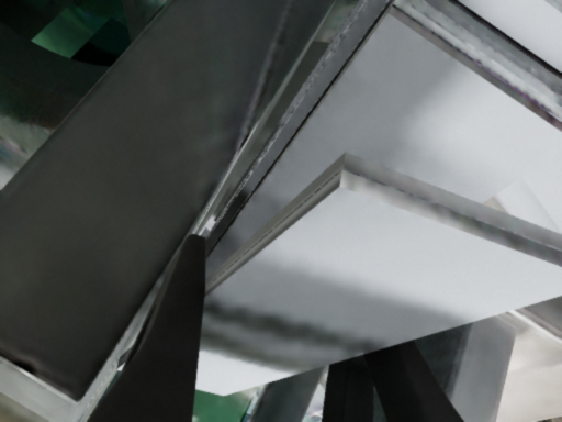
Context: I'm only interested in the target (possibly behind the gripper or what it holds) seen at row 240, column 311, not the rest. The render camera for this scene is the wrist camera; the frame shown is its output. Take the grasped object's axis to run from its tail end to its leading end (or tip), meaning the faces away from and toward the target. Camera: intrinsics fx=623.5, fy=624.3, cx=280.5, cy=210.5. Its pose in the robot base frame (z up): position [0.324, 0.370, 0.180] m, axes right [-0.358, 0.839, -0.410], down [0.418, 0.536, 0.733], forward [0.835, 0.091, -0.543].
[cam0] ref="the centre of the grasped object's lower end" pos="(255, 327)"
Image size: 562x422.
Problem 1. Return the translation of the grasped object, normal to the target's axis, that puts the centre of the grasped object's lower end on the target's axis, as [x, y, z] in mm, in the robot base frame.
[2.2, 2.9, 0.0]
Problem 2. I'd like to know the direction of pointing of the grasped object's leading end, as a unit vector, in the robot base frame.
[-0.07, -0.29, -0.95]
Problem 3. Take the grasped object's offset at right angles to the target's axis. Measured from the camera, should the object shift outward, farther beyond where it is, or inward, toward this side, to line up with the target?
Outward
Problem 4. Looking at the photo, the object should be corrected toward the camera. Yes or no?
No
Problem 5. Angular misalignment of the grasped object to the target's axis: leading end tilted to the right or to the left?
left
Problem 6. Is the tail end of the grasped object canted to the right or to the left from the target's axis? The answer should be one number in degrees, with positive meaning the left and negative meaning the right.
-16
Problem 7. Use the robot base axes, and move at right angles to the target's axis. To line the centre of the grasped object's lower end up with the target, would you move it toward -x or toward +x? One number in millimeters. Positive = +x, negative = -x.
2
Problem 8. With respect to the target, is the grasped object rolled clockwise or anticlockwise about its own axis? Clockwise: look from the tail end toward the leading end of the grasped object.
clockwise
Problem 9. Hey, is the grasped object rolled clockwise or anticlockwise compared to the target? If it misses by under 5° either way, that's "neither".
neither
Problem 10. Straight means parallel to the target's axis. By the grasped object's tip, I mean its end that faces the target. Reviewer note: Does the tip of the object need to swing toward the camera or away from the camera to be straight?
The tip needs to swing 7° away from the camera.
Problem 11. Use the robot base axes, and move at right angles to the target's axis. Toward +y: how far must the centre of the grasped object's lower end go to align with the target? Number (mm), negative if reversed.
3
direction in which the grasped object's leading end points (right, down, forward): [0.17, -0.89, 0.43]
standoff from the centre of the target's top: 28 mm
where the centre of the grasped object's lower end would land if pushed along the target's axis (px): (305, 230)
